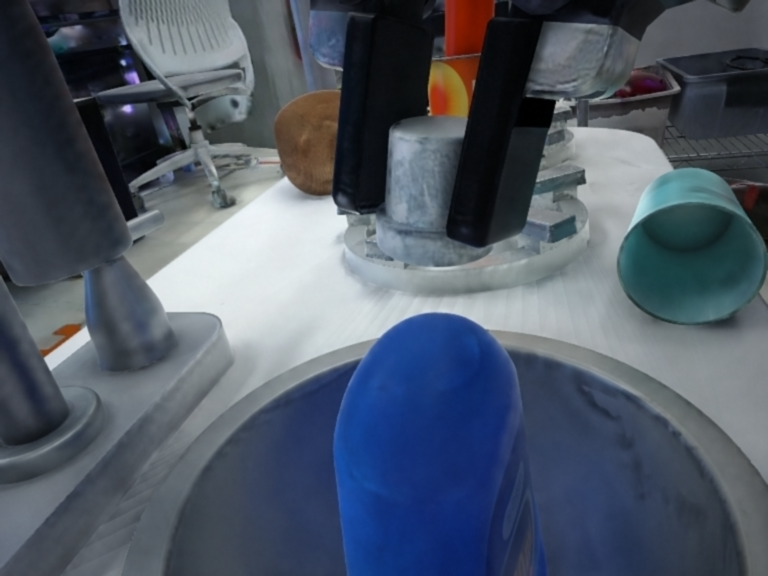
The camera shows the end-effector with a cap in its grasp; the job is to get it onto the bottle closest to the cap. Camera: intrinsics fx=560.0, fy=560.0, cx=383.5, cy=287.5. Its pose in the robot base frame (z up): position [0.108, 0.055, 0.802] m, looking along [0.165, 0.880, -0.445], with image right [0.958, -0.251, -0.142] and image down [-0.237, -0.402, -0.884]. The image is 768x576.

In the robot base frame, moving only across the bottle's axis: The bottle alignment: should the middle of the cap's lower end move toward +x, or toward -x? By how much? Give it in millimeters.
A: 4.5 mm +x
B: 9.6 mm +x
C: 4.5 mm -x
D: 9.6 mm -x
C
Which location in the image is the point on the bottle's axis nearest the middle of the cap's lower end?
(415, 244)
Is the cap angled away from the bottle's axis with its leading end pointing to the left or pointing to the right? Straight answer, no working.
left
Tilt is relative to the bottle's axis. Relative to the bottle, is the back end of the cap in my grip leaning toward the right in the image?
Yes
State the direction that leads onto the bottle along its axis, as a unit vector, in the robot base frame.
[0.00, 0.00, -1.00]
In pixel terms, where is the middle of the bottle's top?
(426, 328)
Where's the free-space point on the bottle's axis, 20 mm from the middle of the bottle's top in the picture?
(416, 248)
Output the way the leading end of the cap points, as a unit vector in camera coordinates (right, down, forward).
[0.02, 0.86, 0.50]
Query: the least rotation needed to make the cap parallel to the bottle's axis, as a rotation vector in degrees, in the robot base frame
[-5, -6, 0]
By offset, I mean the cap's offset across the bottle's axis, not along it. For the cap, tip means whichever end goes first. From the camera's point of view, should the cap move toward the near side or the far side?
Toward the near side.
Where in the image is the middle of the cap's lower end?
(435, 240)
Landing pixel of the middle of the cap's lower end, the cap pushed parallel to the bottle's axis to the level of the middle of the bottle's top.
(444, 323)
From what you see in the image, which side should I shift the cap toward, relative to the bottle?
The left
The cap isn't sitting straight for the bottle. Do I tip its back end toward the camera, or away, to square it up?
Away
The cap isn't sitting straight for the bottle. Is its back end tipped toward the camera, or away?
Toward
